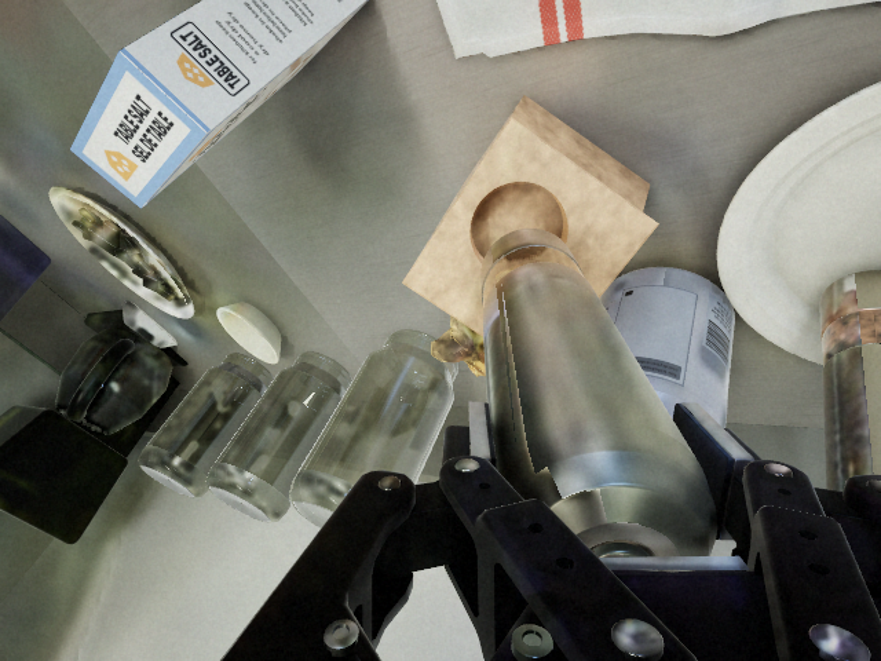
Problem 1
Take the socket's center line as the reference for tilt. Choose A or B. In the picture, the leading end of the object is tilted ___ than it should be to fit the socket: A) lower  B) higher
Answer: B

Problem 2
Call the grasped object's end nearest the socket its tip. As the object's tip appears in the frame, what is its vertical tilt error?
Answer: Tip tilted up

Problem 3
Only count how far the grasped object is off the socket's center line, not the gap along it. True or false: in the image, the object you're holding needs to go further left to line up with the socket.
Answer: True

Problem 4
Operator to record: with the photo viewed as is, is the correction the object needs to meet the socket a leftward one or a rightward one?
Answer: Leftward

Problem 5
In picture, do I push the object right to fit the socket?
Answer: No

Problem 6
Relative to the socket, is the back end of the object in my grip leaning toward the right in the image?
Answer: Yes

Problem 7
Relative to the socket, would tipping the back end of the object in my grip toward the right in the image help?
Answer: No

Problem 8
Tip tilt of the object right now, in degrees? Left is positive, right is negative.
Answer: +2°

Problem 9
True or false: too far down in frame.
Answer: True
